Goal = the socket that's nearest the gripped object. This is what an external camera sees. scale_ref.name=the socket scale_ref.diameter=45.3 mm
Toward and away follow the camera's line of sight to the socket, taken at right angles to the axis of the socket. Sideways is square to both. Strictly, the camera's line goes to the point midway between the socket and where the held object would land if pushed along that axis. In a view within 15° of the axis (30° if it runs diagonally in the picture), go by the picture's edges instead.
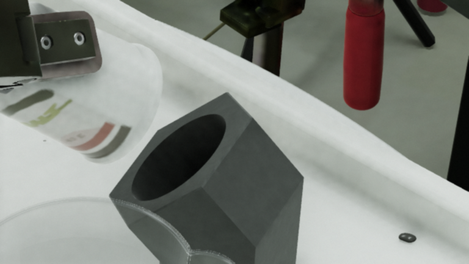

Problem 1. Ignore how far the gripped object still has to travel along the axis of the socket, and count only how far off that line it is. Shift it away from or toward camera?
Away
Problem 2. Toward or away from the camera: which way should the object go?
Away from the camera
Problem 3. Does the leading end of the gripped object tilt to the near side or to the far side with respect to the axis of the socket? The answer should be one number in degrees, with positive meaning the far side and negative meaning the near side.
16
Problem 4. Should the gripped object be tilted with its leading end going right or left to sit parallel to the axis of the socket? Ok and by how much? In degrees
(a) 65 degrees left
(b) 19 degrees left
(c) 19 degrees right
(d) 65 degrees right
b
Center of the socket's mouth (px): (178, 156)
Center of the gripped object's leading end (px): (121, 105)
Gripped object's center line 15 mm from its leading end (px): (88, 90)
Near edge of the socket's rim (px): (194, 174)
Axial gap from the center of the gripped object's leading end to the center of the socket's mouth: 43.9 mm
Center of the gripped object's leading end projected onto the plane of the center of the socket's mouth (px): (197, 191)
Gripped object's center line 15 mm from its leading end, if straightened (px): (93, 75)
